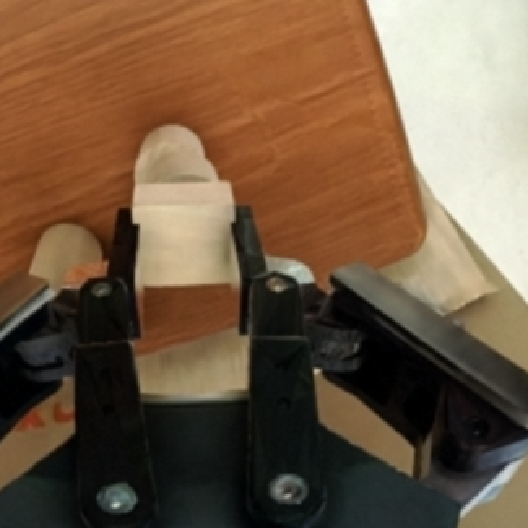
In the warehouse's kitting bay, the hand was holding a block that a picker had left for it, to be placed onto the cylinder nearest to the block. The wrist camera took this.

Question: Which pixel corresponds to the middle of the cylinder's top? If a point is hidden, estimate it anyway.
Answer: (183, 213)
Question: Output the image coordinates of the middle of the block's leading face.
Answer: (184, 222)
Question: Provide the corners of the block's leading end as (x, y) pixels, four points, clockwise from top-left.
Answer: (134, 183), (230, 179), (230, 256), (141, 260)
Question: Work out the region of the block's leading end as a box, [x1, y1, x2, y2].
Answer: [134, 179, 230, 260]
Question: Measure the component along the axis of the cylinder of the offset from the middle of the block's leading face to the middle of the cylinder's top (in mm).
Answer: 7.5 mm
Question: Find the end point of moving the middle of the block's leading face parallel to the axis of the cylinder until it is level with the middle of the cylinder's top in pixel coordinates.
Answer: (183, 213)
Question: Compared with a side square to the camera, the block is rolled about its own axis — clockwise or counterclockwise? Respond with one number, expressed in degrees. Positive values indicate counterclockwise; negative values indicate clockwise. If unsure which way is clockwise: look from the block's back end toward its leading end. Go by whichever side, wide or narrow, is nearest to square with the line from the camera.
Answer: 1.1
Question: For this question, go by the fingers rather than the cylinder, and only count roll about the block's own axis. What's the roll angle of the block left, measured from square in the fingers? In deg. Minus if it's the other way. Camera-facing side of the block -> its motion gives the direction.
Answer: 1.5
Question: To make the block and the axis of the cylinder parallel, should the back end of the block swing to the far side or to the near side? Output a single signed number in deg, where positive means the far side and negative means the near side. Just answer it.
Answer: -9.3
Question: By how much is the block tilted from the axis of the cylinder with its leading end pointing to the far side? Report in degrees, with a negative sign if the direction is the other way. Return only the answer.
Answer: -9.3
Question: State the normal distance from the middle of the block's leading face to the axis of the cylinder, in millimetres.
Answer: 0.1 mm
